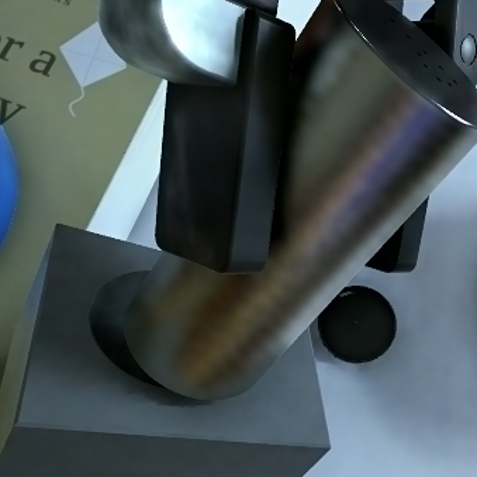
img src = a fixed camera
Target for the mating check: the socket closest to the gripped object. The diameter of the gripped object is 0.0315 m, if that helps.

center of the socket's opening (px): (173, 326)
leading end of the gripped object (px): (200, 337)
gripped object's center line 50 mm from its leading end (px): (322, 179)
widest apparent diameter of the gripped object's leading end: 149 px
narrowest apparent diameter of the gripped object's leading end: 109 px
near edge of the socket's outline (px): (138, 379)
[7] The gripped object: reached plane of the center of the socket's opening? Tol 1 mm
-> no
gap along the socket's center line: 5.0 mm
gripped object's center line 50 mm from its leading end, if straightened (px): (312, 169)
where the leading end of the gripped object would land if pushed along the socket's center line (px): (191, 350)
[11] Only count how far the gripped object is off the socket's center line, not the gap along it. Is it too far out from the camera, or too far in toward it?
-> Too far in toward the camera, 3.9 mm.
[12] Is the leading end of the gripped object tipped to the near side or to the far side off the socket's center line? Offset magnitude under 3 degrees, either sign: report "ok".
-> ok
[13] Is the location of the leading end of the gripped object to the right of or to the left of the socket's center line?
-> right
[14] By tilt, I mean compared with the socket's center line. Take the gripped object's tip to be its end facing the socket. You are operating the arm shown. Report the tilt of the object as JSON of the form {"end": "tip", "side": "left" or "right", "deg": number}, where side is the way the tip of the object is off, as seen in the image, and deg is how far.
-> {"end": "tip", "side": "left", "deg": 3}
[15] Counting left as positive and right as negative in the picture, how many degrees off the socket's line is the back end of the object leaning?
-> -3°
